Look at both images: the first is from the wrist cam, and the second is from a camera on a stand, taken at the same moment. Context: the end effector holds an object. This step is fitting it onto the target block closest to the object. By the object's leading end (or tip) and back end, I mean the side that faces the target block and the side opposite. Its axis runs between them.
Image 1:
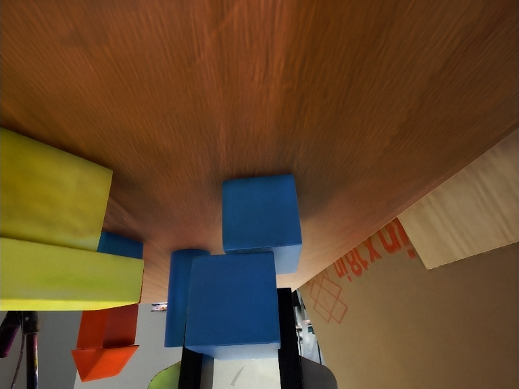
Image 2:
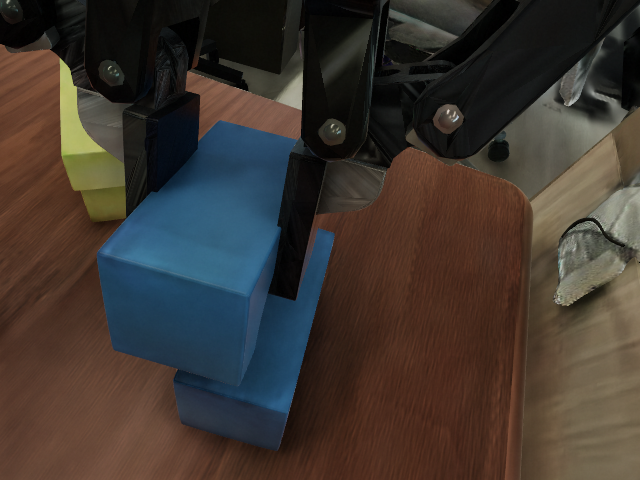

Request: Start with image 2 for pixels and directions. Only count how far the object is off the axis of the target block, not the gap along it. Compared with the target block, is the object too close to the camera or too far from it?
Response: Too far
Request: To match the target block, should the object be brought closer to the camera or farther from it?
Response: Closer
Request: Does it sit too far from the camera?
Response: Yes.
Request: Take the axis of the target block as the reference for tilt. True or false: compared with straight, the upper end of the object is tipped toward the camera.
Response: False
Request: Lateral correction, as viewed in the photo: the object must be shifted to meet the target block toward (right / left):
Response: Right
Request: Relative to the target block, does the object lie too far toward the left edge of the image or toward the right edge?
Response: It lies too far toward the left edge.
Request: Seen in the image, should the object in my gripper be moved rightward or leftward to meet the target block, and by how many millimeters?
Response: Rightward, 11.2 mm
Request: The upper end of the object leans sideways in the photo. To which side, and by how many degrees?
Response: Right, 2°
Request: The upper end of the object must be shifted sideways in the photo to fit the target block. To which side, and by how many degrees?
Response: Left, 2°
